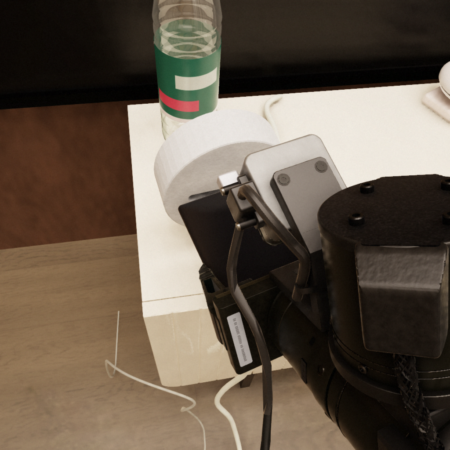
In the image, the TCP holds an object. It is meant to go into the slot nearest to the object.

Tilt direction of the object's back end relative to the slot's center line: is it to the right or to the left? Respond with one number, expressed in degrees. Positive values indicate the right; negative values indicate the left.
5.8
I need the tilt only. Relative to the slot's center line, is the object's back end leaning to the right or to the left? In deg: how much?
Right, 5.8°
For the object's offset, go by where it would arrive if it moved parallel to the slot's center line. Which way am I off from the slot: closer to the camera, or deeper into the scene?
Closer to the camera.
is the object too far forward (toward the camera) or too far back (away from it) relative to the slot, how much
too far forward, 18.3 mm
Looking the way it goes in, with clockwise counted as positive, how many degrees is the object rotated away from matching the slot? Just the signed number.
-3.0
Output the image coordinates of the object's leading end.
(217, 193)
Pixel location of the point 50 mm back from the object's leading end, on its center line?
(241, 237)
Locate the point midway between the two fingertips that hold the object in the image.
(250, 253)
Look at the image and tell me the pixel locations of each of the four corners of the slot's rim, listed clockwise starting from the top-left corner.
(188, 195), (268, 178), (266, 184), (188, 202)
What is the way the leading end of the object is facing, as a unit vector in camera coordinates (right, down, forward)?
[-0.40, -0.76, 0.51]
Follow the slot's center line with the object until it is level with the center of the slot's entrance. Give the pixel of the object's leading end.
(213, 183)
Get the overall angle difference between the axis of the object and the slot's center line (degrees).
5.8°
